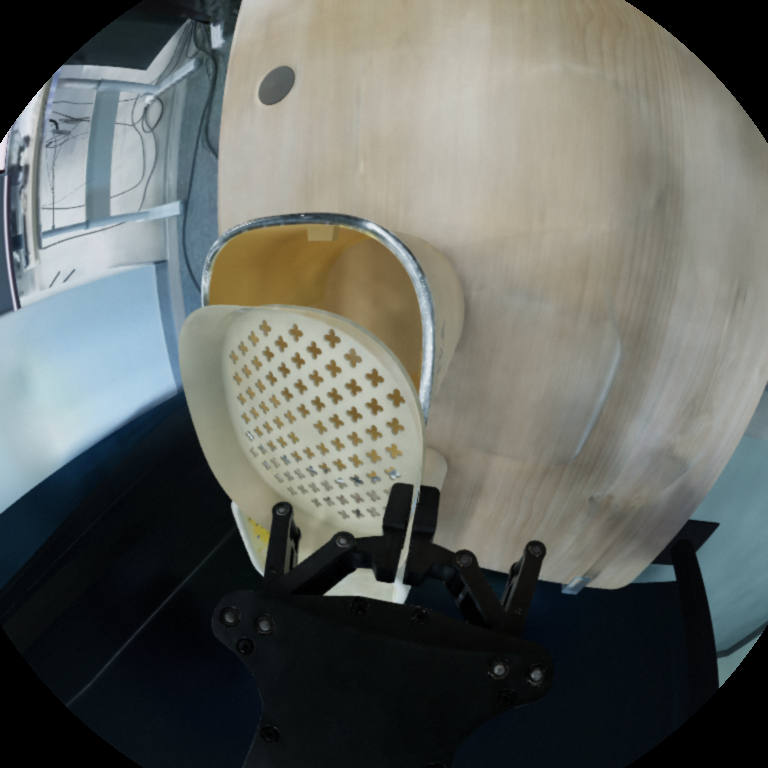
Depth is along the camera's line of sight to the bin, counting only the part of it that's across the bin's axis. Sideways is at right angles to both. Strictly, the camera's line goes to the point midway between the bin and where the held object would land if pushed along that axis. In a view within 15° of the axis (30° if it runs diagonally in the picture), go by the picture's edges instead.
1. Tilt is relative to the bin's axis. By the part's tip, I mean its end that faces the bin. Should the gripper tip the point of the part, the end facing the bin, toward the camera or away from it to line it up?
Away from it
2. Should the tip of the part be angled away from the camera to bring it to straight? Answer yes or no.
yes
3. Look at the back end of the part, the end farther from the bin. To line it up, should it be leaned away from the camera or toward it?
Toward it
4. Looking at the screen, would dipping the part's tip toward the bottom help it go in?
No
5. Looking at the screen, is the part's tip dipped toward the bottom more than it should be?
Yes
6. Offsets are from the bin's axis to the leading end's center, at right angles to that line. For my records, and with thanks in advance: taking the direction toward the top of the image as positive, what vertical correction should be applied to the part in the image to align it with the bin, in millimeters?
+32 mm
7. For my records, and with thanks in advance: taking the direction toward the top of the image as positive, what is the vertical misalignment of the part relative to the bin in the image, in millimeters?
-32 mm
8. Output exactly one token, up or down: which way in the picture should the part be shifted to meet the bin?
up
